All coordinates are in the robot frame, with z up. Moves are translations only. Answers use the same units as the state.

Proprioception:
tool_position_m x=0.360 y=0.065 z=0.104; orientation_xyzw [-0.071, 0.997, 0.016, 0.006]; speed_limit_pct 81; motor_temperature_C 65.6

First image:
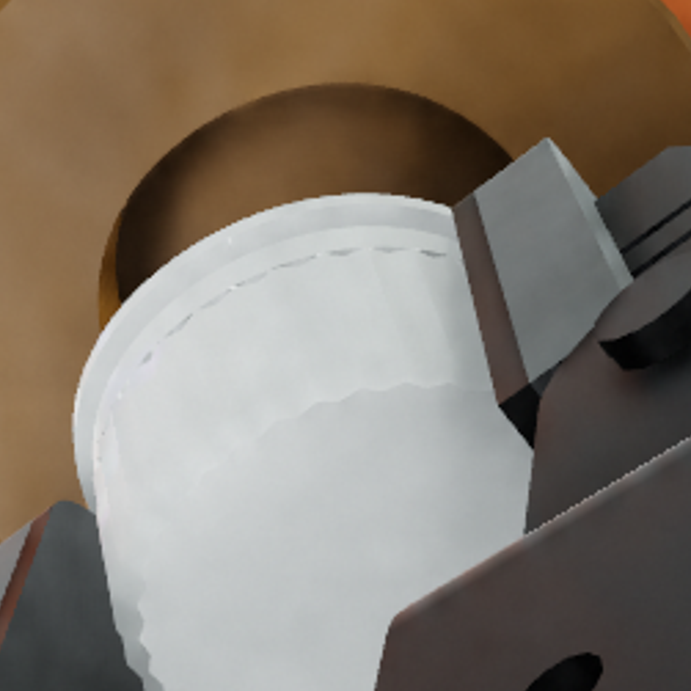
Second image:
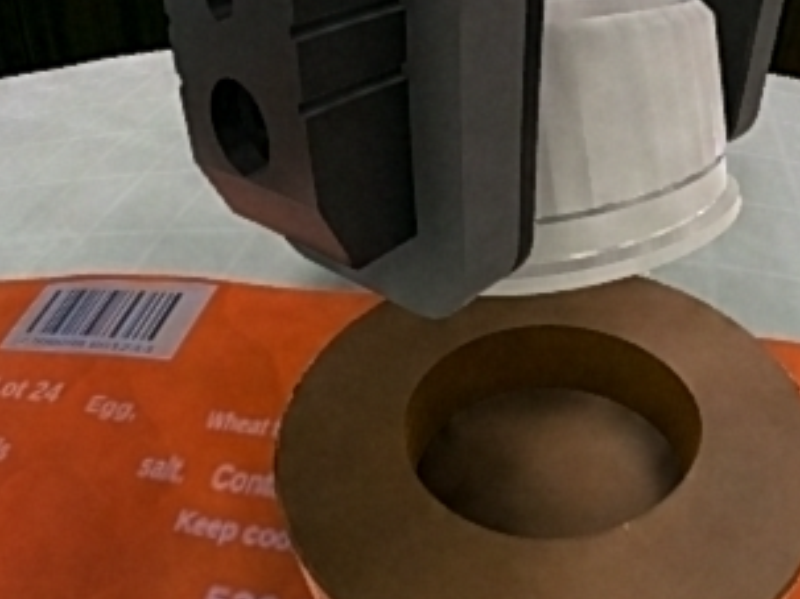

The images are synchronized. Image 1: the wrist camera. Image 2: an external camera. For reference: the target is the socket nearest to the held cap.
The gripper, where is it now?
x=0.360 y=0.065 z=0.104
